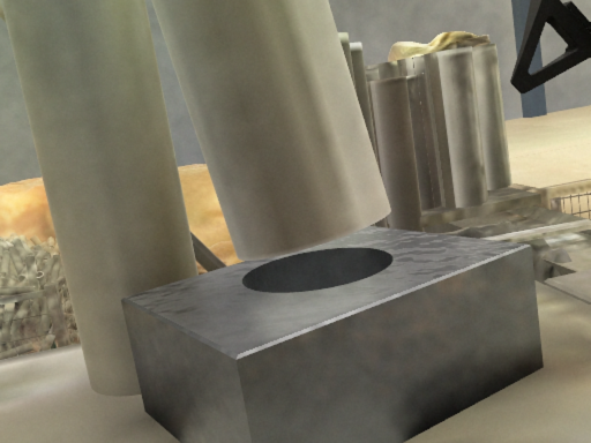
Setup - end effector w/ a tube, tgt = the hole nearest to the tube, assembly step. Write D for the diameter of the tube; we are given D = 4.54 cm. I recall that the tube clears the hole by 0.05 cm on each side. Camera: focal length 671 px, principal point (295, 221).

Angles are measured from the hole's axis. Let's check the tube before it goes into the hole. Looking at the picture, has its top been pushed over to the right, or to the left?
Left
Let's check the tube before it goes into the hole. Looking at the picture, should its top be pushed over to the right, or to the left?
Right
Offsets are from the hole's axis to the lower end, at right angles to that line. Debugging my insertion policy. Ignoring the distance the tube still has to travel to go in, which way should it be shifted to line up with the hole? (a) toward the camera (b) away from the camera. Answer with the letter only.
b
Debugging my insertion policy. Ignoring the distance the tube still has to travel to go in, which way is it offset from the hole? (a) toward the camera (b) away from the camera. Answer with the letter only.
a
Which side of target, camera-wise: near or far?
Near.
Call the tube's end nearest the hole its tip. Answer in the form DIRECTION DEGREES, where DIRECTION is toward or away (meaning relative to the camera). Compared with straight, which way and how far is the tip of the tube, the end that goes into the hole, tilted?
toward 3
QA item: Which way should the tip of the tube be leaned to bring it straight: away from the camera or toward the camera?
The tip should be leaned 3° away from the camera.
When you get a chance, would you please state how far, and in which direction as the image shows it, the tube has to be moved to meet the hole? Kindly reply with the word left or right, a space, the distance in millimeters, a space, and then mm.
left 0.7 mm
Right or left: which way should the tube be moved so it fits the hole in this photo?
left
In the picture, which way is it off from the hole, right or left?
right
